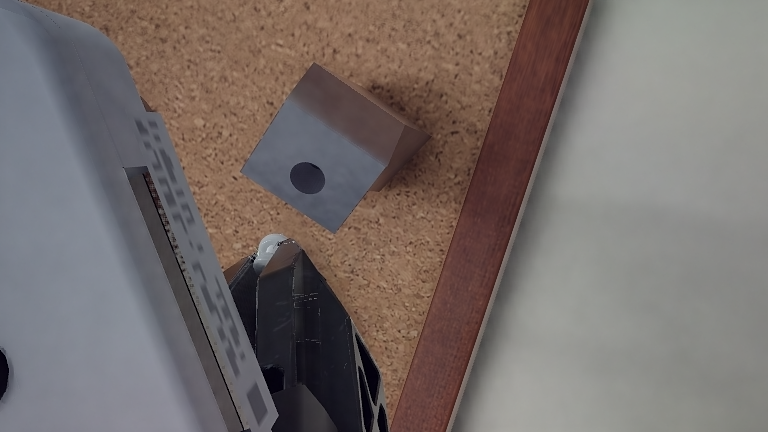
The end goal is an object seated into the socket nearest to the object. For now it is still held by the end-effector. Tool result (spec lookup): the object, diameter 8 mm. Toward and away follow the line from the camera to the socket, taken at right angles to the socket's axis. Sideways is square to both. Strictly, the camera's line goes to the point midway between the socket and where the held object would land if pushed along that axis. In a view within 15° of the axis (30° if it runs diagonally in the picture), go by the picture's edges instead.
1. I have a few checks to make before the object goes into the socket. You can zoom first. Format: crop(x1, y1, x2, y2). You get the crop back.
crop(230, 120, 380, 270)
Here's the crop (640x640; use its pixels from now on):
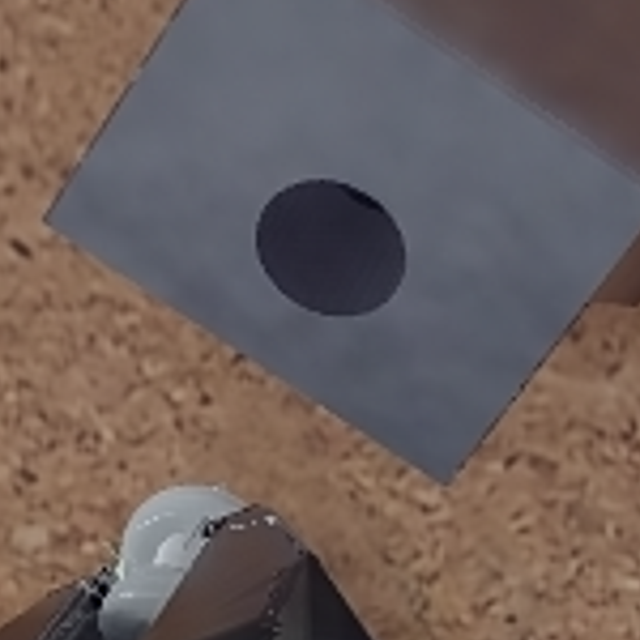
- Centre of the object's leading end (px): (223, 482)
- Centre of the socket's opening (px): (330, 249)
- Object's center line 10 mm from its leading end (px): (199, 542)
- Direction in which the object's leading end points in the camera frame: [0.01, -0.31, 0.95]
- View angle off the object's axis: 21 deg
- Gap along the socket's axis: 28.0 mm
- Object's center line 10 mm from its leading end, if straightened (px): (168, 578)
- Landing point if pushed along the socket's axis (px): (355, 251)

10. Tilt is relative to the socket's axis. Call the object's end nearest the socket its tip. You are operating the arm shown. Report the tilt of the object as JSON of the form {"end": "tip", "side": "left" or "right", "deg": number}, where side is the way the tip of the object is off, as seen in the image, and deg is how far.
{"end": "tip", "side": "left", "deg": 3}

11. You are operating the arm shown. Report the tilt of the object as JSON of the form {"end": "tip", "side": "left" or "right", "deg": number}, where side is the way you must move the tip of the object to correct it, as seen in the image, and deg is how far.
{"end": "tip", "side": "right", "deg": 3}

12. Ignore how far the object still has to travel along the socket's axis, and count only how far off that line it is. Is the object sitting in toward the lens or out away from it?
in

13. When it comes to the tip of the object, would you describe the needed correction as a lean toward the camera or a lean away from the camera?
Toward

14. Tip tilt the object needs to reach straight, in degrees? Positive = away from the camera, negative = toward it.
-17°
